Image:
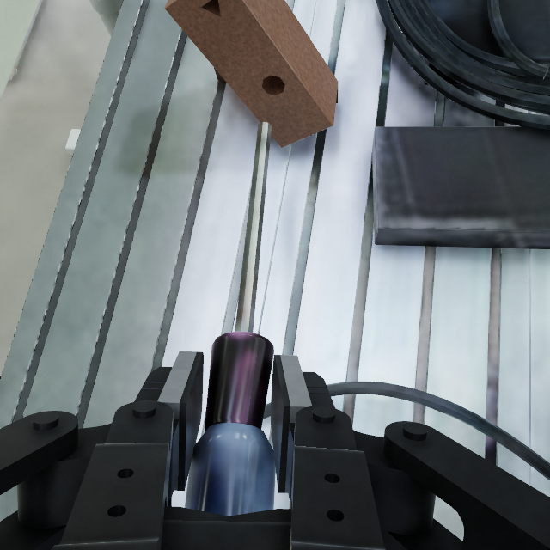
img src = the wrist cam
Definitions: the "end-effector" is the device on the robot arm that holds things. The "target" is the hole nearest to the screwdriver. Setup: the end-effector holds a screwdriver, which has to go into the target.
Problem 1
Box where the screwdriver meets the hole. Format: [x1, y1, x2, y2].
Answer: [190, 30, 330, 170]
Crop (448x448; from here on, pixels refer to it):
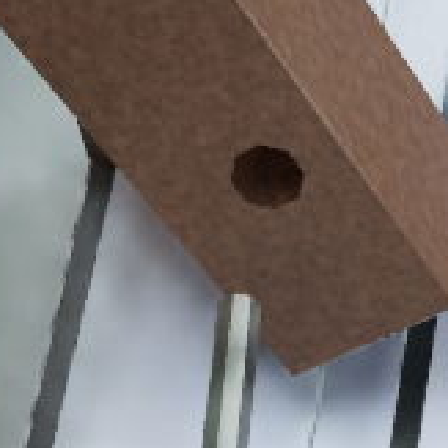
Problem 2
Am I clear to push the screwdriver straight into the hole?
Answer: No. Swing the screwdriver's back end 4 degrees left and 2 degrees away from the camera, pivoting on its leading end. Then guide it straight in.
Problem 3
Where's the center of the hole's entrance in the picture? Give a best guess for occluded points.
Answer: [267, 177]
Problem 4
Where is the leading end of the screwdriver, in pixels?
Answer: [238, 311]
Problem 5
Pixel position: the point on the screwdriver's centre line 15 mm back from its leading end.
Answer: [231, 390]
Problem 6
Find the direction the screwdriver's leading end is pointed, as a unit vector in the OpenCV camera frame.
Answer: [0.05, -0.82, 0.57]
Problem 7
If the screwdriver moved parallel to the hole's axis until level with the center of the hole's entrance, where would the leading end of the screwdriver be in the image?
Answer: [267, 175]
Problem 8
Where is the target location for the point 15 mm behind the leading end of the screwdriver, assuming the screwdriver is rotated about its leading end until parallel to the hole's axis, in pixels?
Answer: [221, 391]
